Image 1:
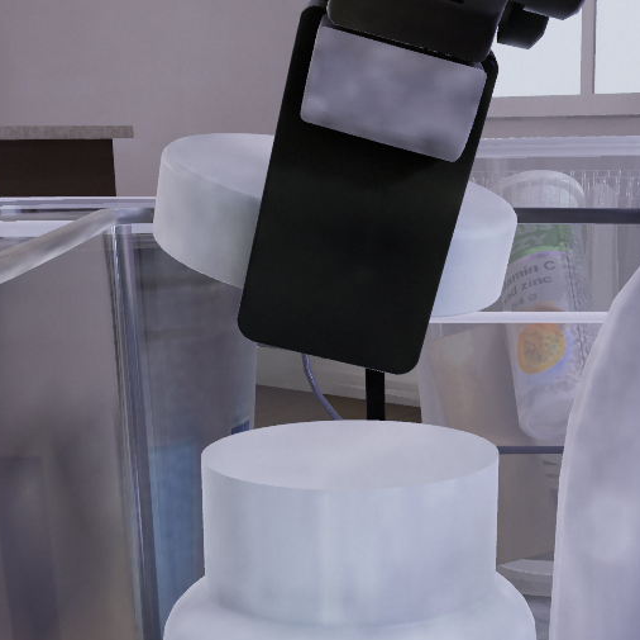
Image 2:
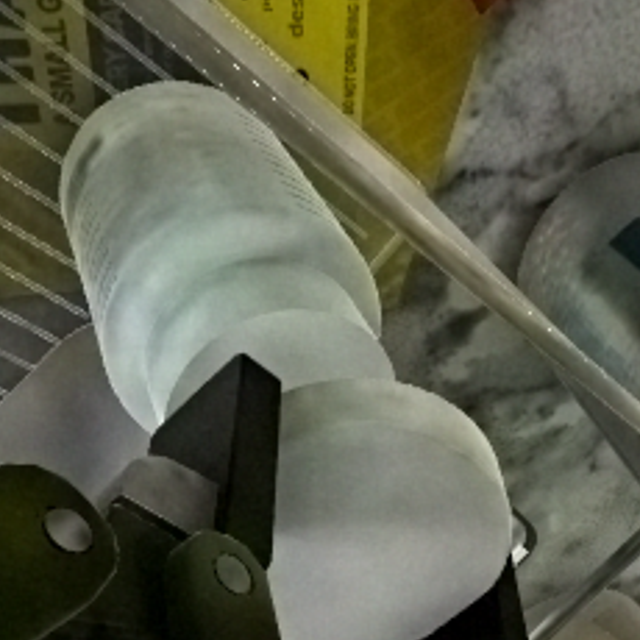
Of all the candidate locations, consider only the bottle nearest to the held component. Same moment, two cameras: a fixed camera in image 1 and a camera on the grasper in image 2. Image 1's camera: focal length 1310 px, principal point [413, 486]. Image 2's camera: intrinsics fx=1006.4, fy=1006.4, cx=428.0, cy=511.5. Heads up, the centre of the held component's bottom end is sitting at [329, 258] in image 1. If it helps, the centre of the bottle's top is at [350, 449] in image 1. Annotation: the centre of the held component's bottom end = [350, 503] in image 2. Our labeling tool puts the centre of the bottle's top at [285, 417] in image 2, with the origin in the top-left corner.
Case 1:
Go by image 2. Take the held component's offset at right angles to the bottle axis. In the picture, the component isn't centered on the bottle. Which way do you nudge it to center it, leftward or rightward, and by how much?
Leftward, 2.7 mm

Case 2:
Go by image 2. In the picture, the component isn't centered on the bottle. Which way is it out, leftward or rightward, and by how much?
Rightward, 2.7 mm

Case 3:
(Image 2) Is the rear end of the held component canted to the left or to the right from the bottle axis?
left

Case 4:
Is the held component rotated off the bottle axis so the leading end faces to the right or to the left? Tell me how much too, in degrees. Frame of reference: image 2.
right, 14 degrees
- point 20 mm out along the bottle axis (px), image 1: [347, 303]
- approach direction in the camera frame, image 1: [0.01, 0.97, 0.26]
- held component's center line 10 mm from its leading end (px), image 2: [355, 549]
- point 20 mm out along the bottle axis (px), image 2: [321, 487]
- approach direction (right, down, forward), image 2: [-0.38, -0.61, 0.69]
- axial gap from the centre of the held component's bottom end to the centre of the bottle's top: 25.9 mm
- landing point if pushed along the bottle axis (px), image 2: [300, 411]
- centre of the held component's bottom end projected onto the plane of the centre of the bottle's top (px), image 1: [334, 447]

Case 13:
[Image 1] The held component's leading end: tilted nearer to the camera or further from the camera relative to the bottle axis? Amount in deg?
further, 10 degrees

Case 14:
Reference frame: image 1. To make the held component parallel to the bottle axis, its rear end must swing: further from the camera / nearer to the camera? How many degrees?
further, 10 degrees

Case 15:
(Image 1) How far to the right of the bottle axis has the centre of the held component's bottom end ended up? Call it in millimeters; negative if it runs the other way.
-2.2

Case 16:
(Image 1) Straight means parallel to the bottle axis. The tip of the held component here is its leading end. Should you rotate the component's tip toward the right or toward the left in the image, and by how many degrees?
Toward the right, 11°

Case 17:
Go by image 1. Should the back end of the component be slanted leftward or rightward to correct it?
It should be slanted leftward.
